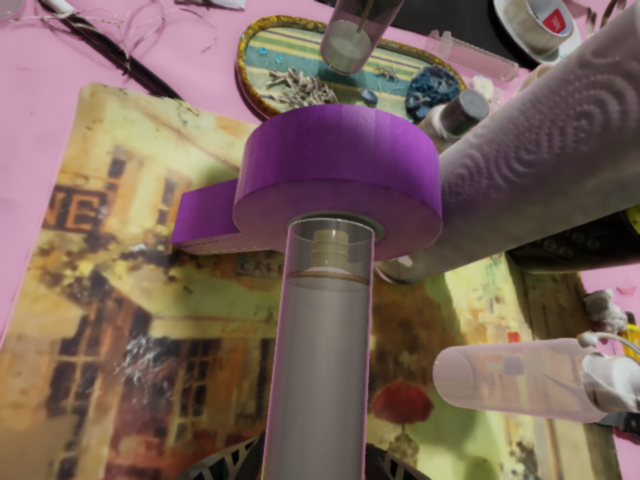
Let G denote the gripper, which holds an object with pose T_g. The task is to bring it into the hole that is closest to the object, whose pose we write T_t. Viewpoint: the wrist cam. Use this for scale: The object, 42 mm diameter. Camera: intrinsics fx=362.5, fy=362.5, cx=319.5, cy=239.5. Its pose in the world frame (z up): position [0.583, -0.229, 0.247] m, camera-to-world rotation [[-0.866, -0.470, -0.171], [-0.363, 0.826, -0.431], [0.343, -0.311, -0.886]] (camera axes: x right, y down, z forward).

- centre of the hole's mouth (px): [335, 231]
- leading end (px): [331, 232]
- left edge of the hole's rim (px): [293, 229]
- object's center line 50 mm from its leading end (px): [323, 337]
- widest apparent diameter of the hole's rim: 85 px
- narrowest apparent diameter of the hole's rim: 32 px
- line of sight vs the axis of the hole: 68°
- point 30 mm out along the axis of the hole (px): [331, 289]
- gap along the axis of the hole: 2.7 mm
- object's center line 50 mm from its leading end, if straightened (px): [323, 336]
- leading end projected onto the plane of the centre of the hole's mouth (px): [331, 227]
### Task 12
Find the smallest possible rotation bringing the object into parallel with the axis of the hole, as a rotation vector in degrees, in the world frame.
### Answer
[5, 1, -1]
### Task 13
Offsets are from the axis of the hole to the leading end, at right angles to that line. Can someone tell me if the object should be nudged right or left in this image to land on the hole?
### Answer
It should be nudged right.
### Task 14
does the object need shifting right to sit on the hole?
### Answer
yes
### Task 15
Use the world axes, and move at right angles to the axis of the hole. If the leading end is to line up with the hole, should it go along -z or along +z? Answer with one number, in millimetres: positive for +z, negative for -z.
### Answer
-4.1
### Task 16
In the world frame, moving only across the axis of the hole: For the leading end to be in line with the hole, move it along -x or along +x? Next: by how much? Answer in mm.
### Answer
-x, 3.5 mm
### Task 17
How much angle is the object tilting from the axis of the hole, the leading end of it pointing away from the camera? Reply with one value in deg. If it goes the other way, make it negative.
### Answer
-5
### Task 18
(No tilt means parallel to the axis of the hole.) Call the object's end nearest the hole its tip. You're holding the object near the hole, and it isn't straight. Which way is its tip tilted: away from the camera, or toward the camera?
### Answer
toward
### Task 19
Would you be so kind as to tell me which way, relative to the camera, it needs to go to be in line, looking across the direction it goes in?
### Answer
Away from the camera
